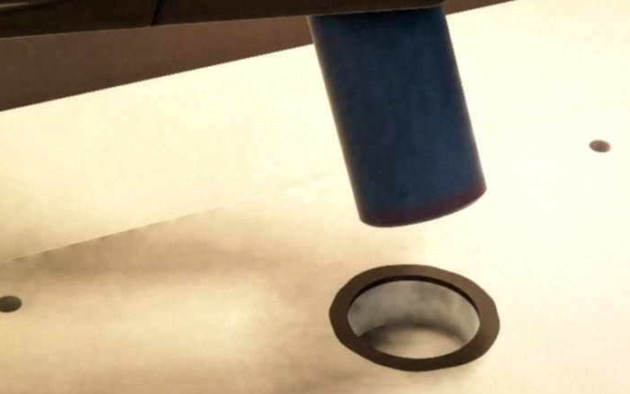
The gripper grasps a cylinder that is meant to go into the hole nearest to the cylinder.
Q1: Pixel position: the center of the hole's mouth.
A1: (414, 315)
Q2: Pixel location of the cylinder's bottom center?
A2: (424, 206)
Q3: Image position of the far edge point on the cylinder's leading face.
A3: (432, 188)
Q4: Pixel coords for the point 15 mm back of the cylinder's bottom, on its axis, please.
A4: (394, 88)
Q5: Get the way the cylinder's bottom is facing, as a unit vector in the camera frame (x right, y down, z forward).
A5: [0.23, 0.94, 0.25]
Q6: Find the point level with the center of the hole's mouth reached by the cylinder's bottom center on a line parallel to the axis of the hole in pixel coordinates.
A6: (415, 323)
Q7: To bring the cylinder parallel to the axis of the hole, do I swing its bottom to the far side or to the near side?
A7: Far side
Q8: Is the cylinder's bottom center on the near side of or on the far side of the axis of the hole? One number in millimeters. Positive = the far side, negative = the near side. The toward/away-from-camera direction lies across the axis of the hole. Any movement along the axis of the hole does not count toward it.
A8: -2
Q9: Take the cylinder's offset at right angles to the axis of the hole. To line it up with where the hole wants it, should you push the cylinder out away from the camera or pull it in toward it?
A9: Push out
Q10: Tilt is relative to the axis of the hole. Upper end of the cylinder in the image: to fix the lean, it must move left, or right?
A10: right
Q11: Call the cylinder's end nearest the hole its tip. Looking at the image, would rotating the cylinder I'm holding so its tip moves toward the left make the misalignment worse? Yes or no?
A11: No
